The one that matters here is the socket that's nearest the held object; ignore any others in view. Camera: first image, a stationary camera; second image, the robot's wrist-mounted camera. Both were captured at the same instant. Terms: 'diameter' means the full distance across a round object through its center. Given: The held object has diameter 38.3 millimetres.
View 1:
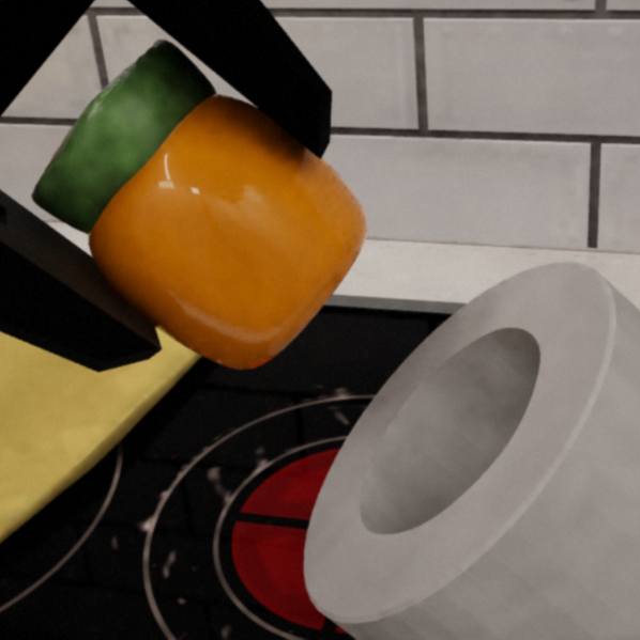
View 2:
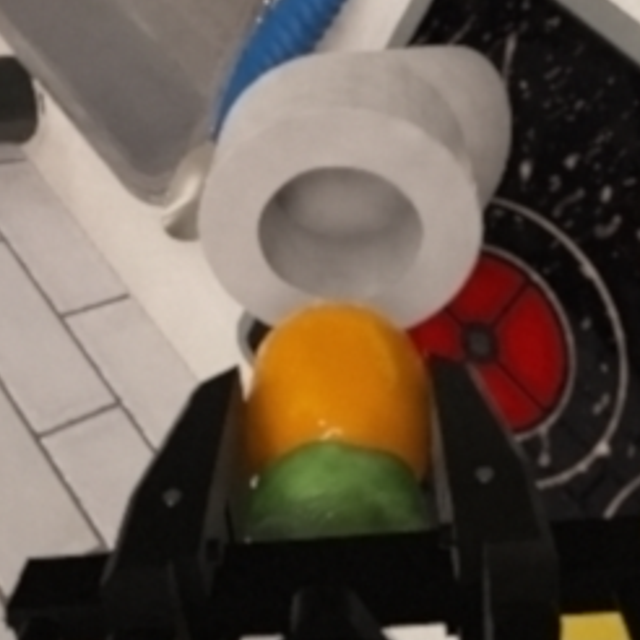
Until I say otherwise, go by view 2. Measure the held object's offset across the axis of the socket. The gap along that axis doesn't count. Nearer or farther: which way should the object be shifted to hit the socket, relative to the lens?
Nearer

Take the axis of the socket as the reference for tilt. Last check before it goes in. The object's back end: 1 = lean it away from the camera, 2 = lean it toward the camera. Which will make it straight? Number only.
2

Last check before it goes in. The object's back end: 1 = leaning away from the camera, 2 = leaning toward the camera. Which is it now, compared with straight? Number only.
1

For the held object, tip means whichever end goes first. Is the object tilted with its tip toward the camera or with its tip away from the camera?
It's tilted 8° with its tip toward the camera.

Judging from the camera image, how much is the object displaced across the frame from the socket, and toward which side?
0.7 mm toward the right

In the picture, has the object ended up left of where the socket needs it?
No
